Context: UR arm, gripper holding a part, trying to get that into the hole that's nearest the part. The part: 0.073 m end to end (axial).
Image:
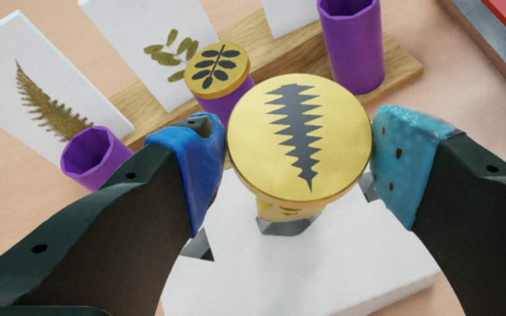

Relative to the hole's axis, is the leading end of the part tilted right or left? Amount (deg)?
Right, 1°
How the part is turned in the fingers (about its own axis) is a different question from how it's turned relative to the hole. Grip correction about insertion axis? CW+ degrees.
+8°
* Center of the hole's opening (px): [289, 215]
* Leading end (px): [289, 212]
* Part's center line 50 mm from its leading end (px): [294, 166]
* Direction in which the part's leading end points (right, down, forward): [0.05, 0.42, 0.91]
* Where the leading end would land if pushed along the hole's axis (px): [289, 215]
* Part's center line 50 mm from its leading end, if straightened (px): [297, 166]
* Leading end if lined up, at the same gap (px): [289, 212]
